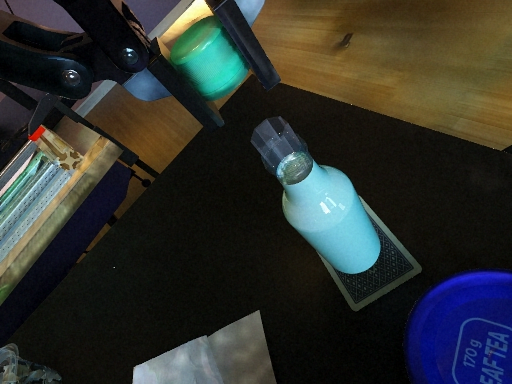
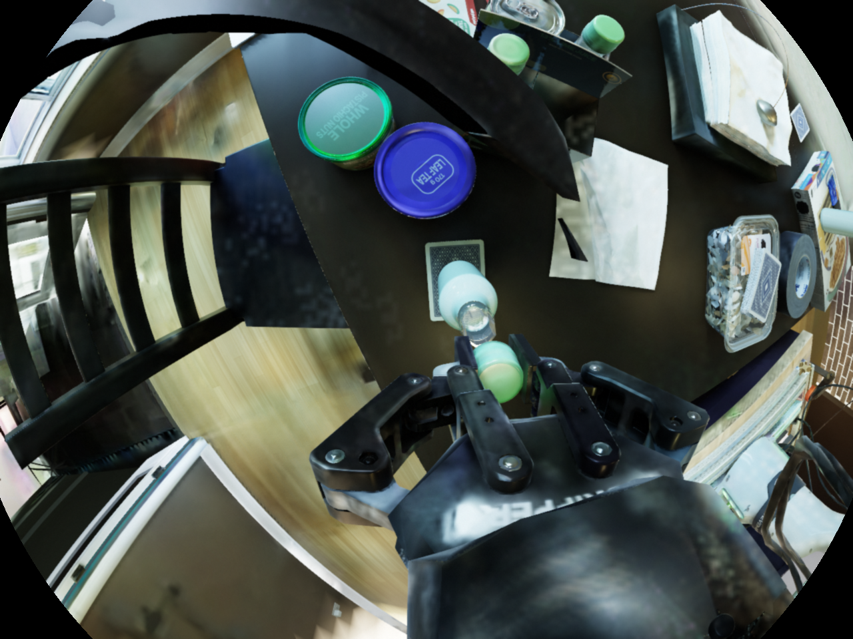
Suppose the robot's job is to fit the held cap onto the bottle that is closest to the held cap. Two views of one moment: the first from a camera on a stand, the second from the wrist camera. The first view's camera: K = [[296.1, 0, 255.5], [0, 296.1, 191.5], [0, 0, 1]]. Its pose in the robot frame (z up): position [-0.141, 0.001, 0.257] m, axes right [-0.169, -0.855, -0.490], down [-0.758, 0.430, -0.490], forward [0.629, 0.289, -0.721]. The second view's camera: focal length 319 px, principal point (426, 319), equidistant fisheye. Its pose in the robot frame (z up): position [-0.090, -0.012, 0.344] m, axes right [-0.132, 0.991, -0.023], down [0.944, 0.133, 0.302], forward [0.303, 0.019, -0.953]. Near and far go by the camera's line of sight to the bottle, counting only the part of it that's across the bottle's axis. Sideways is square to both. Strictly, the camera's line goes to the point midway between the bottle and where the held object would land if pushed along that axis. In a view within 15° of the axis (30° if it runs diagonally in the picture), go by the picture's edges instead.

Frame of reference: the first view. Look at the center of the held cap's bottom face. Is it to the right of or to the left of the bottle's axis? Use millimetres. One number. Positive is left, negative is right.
+1.7
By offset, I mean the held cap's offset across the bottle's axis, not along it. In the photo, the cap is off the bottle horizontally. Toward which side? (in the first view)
The left side
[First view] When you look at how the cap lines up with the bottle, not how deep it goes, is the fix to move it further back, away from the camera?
No
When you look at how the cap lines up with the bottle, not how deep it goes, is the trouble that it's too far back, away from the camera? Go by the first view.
Yes
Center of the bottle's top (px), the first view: (268, 132)
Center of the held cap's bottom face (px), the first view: (224, 78)
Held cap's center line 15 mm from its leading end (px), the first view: (202, 48)
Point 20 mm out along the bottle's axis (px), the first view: (247, 103)
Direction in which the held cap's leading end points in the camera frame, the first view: [0.50, 0.50, 0.71]
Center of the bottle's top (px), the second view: (479, 331)
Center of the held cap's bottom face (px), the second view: (491, 363)
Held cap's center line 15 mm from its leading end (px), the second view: (497, 377)
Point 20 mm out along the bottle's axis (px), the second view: (484, 344)
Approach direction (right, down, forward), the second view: [0.02, -0.30, 0.95]
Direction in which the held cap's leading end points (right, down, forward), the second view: [0.02, -0.32, 0.95]
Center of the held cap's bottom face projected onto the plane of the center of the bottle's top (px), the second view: (482, 340)
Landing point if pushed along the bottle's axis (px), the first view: (261, 128)
